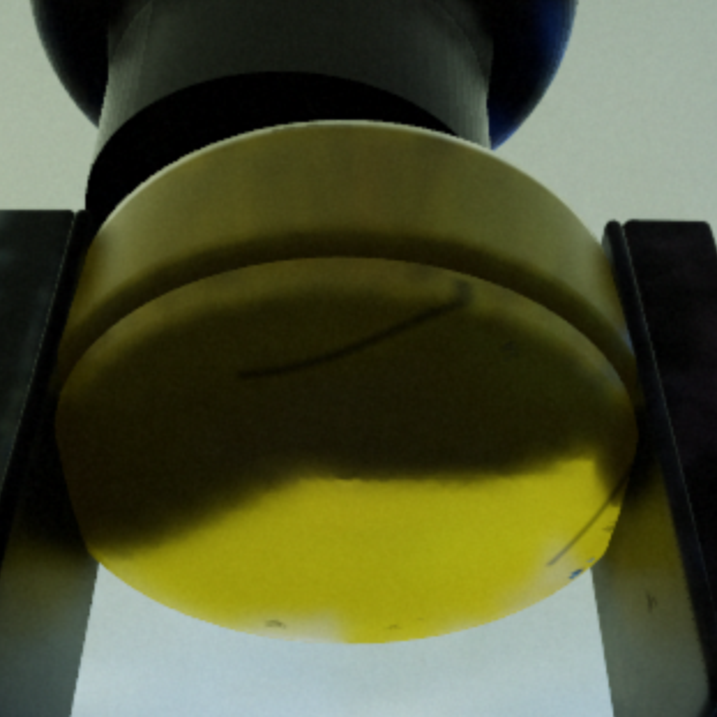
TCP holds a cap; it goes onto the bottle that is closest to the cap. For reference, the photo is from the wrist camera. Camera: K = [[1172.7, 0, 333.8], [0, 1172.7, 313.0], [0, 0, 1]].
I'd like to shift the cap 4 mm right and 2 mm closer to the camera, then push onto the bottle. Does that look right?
Not yet. That move goes the wrong way. Tilt the cap's back end 7 degrees farther from the camera, pivoting on its leading end. Move the cap 4 mm left and 2 mm closer to the camera. Then push it straight on.
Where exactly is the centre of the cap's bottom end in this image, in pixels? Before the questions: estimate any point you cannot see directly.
(345, 339)
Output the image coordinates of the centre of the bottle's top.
(291, 229)
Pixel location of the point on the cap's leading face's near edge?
(357, 119)
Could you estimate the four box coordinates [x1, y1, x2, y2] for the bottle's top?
[84, 70, 495, 350]
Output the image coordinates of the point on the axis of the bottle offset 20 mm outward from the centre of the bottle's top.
(281, 453)
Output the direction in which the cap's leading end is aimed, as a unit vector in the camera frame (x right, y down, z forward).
[0.02, -0.71, 0.70]
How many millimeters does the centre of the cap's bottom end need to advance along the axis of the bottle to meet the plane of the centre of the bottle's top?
9 mm
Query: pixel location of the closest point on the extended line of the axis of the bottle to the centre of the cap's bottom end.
(287, 317)
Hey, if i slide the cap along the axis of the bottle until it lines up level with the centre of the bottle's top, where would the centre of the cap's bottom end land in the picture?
(346, 251)
